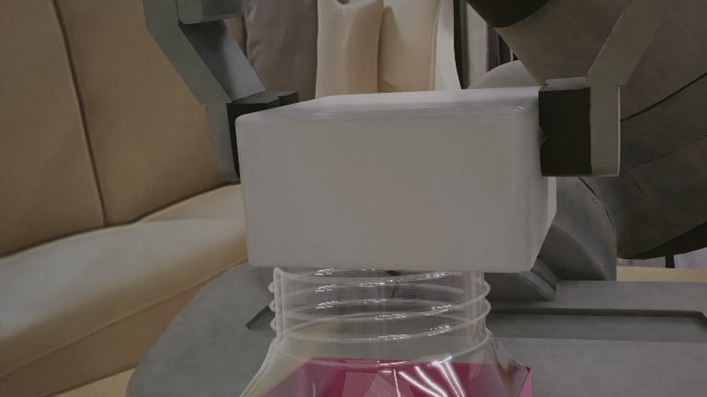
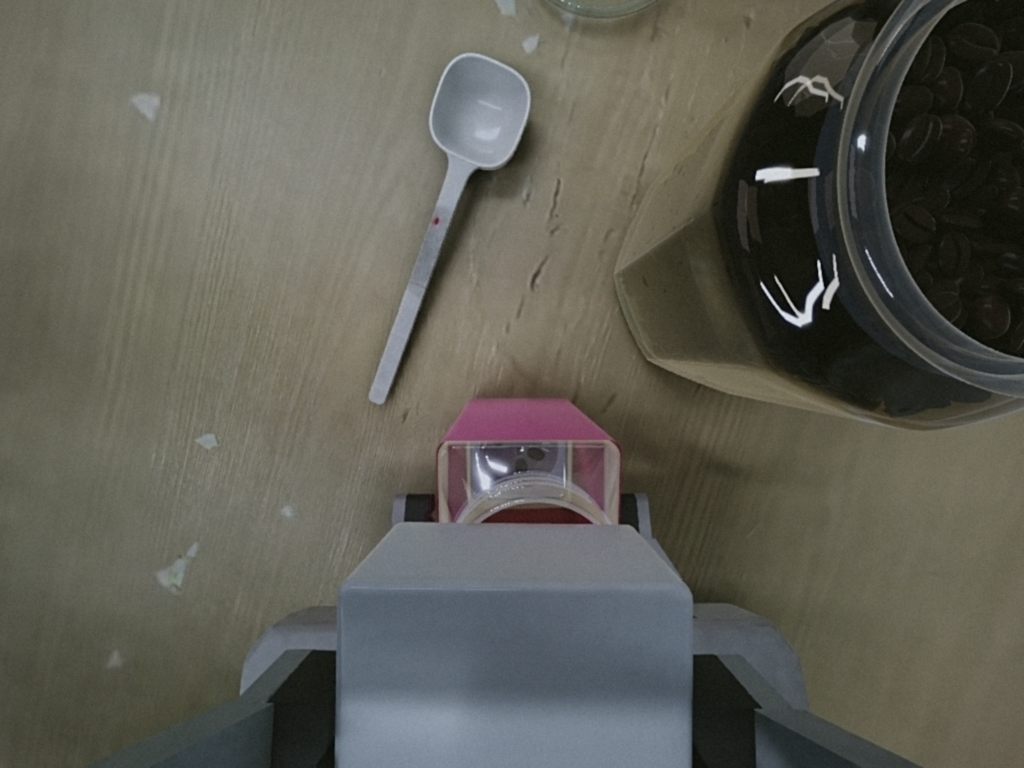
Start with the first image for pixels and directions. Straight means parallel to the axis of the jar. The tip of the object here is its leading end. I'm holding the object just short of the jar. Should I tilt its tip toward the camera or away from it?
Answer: Toward the camera.
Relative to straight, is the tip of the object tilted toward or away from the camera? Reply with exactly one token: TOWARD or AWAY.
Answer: AWAY
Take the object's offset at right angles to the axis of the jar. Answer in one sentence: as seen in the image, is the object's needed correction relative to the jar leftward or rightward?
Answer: Its needed correction is leftward.
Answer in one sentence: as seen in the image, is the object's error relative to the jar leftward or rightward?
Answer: Its error is rightward.
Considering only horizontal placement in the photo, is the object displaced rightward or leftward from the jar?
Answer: It's displaced rightward.
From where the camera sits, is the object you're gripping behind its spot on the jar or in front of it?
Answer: Behind
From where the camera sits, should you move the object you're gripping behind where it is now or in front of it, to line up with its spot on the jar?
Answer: In front
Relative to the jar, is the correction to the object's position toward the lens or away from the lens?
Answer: Toward the lens
